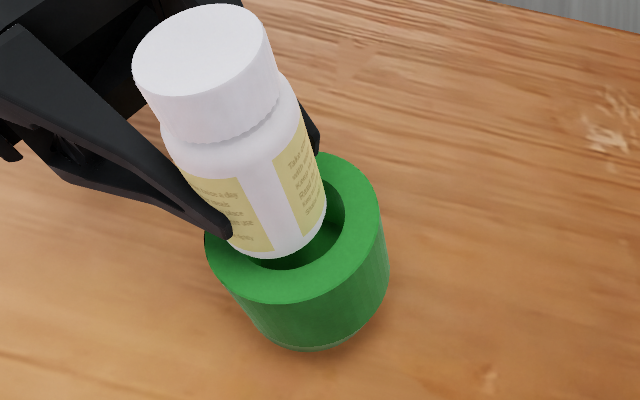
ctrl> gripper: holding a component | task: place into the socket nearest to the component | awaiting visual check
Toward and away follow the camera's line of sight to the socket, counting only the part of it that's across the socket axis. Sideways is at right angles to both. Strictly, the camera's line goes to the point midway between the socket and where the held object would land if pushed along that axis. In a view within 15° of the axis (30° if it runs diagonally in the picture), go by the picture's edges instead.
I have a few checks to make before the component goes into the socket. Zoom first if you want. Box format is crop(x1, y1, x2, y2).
crop(90, 0, 430, 340)
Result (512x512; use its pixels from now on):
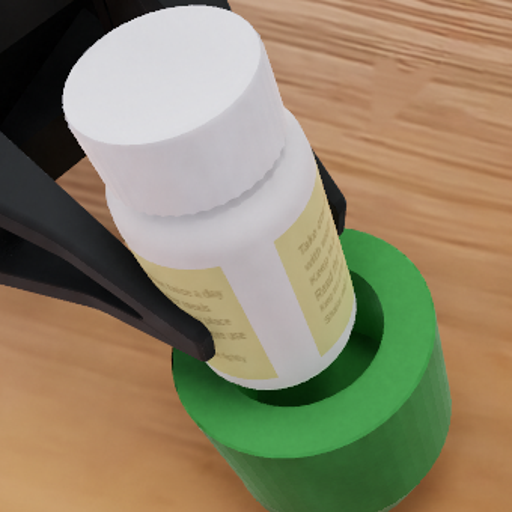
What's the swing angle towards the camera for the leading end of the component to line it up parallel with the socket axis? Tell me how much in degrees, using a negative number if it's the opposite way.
1
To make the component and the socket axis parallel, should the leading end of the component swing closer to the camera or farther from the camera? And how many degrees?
closer, 1 degree
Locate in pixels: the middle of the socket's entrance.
(299, 329)
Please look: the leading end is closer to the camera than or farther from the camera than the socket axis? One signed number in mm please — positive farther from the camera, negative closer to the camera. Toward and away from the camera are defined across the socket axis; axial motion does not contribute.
3
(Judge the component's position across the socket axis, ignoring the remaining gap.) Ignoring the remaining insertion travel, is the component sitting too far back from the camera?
Yes.
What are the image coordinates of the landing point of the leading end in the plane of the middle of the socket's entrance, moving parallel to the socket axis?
(280, 327)
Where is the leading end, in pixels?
(279, 323)
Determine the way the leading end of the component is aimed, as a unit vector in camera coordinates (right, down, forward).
[0.18, 0.55, 0.81]
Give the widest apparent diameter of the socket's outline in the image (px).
171 px
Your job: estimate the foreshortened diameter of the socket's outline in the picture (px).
138 px
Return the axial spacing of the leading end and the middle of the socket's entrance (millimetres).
1 mm
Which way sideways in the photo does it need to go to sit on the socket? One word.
right
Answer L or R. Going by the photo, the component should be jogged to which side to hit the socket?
R
